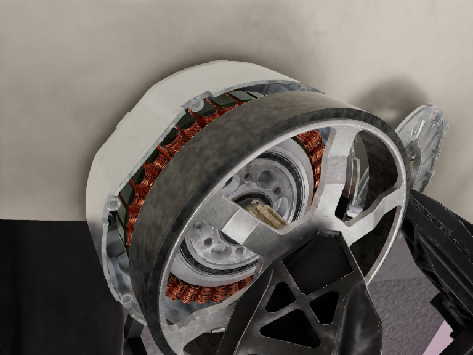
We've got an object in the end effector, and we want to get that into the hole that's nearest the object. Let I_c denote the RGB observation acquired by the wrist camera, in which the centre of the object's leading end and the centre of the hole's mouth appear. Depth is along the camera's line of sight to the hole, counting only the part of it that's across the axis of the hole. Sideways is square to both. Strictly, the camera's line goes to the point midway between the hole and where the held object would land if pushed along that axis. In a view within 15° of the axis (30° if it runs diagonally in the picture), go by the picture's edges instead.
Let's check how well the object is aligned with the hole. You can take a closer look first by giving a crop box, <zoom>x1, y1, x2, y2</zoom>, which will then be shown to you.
<zoom>200, 150, 310, 260</zoom>
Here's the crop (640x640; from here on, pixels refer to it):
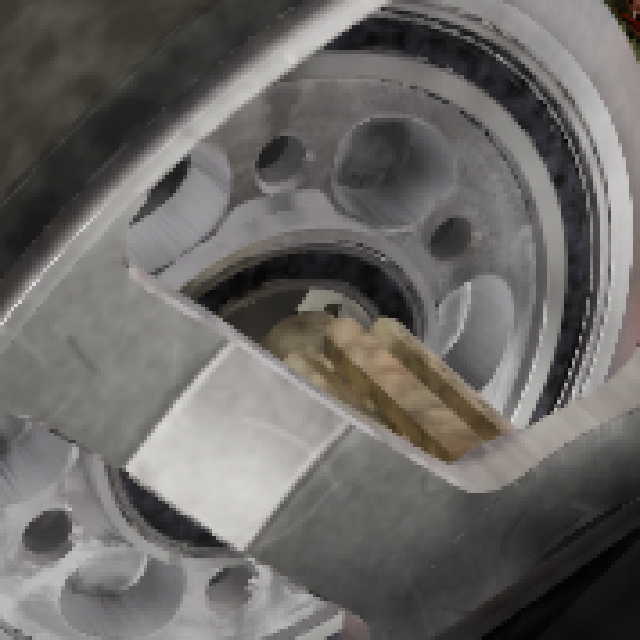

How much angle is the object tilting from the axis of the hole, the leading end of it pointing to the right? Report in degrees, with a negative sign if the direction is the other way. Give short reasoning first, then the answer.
Leading end at (297, 356)
20 mm back along its center line: (506, 563)
If it were straight, that would be at (503, 561)
The difference has a component of 1.3 px to the right
At about 20.35 px/mm, that's 1.3 / 20.35 = 0.1 mm
Its rear end leans asin(0.1 / 20) = 0° that way
=> 0

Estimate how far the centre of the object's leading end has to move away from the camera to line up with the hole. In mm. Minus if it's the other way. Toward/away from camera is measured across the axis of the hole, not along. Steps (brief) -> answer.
Leading end at (297, 356), hole at (272, 403)
Gap along the axis ≈ 2.0 mm
Pushed straight in, it lands at (279, 338)
Its miss has a component of 41.7 px nearer to the camera
Scale that way ≈ 12.36 px/mm
Offset = 41.7 / 12.36 = 3.4 mm
=> 3.4

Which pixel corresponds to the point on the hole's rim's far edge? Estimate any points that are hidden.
(335, 465)

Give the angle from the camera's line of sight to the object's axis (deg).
46°

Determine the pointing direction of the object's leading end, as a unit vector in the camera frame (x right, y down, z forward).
[-0.49, -0.44, 0.75]

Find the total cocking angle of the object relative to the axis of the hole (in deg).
1°
